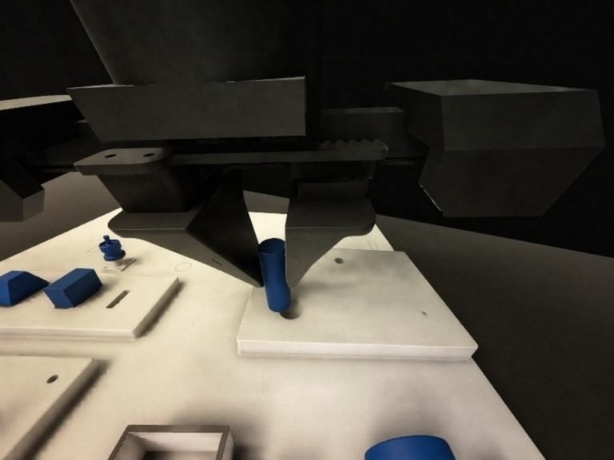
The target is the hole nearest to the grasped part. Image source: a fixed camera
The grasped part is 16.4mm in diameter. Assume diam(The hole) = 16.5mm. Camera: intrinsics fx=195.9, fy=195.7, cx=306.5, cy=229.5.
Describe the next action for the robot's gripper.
Swing the grasped part's back end 5 deg right and 3 deg to the far side, pivoting on its lower end. Shift the grasped part 8 mm right and 3 mm to the near side. Then slide it straight in.
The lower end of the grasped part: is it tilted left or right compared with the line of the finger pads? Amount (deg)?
1 deg left
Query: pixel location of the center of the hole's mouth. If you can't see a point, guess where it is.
(290, 308)
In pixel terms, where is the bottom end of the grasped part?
(279, 302)
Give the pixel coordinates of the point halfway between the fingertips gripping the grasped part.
(275, 282)
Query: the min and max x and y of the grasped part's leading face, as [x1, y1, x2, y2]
[267, 293, 291, 312]
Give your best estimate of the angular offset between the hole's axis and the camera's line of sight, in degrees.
40
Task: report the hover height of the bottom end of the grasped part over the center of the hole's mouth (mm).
3
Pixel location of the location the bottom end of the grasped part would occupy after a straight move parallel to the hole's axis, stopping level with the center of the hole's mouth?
(279, 305)
